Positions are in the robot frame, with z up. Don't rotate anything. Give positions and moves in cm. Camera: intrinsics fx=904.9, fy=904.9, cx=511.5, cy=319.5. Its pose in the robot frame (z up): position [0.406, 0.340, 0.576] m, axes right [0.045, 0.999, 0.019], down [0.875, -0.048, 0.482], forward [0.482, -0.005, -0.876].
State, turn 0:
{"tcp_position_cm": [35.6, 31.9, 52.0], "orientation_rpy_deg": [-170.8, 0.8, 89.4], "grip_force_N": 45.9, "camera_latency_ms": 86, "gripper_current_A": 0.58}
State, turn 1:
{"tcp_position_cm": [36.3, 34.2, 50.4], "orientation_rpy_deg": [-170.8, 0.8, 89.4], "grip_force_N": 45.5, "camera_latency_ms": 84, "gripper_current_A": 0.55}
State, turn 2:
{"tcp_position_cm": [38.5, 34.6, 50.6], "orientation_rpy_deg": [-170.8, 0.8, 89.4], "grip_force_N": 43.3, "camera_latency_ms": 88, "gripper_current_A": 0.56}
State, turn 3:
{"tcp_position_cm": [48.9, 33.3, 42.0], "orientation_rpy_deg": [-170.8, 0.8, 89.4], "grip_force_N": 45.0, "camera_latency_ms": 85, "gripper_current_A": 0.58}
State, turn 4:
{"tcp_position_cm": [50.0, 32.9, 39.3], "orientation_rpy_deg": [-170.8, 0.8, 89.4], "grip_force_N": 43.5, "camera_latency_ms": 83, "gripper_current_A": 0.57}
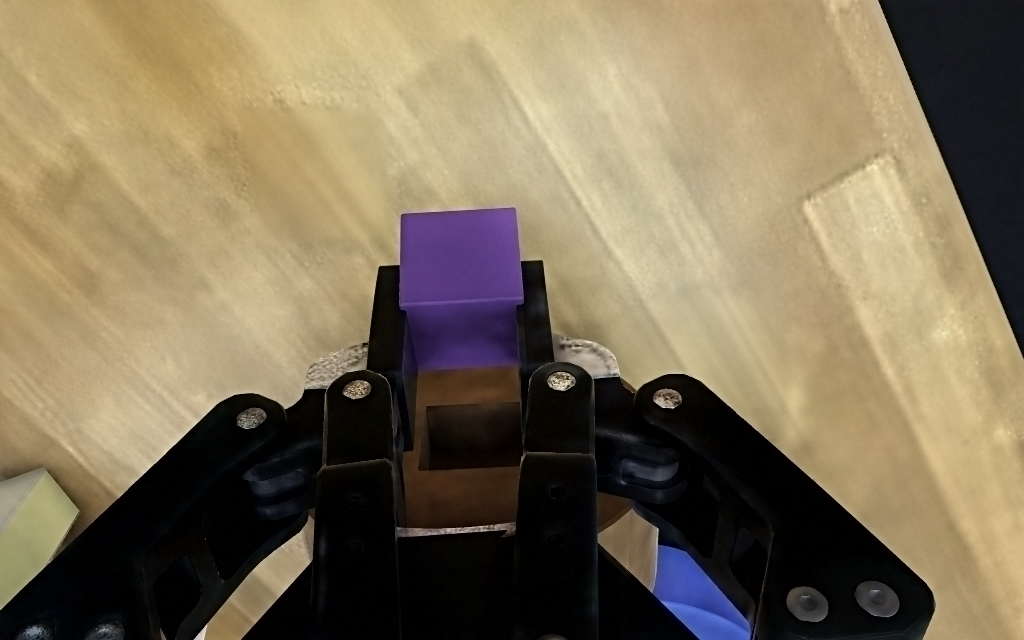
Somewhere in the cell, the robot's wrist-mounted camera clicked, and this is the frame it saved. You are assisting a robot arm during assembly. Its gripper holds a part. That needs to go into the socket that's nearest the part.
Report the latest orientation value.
[-170.8, 0.8, 89.4]
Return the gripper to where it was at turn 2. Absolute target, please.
[38.5, 34.6, 50.6]
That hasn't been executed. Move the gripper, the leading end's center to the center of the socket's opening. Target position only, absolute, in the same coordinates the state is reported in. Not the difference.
[53.2, 32.9, 39.3]
